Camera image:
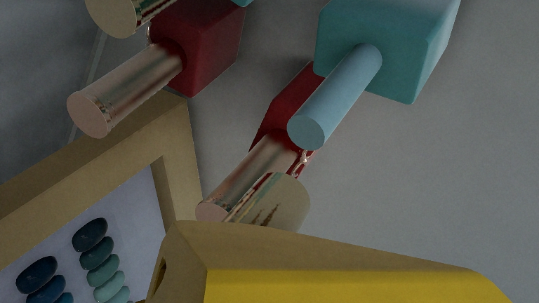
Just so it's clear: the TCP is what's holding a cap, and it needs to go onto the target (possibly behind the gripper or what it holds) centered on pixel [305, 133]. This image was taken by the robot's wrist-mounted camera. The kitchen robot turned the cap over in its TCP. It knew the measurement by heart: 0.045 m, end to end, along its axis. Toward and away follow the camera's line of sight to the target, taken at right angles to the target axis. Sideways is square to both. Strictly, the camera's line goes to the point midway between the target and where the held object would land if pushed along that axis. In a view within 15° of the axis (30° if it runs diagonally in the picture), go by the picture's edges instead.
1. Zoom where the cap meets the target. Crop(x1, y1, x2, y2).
crop(200, 60, 380, 240)
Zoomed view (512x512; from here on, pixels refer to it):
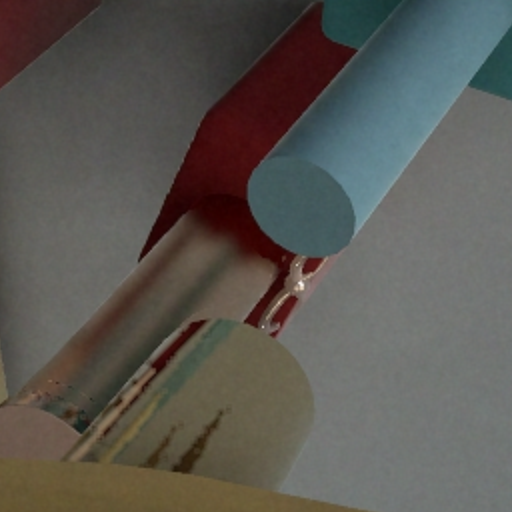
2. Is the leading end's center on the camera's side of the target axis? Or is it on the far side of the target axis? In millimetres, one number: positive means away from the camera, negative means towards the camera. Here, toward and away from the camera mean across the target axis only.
+3
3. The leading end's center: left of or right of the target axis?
Right
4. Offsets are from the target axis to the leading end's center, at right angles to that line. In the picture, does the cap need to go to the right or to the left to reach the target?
It needs to go to the left.
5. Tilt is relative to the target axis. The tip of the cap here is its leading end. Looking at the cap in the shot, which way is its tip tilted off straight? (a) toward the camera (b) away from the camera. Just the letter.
b
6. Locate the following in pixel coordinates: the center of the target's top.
(300, 207)
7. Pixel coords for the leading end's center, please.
(231, 396)
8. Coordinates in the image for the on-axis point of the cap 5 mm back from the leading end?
(206, 432)
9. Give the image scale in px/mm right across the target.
12.9
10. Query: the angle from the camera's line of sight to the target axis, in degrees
43
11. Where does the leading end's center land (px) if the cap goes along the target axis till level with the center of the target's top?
(328, 267)
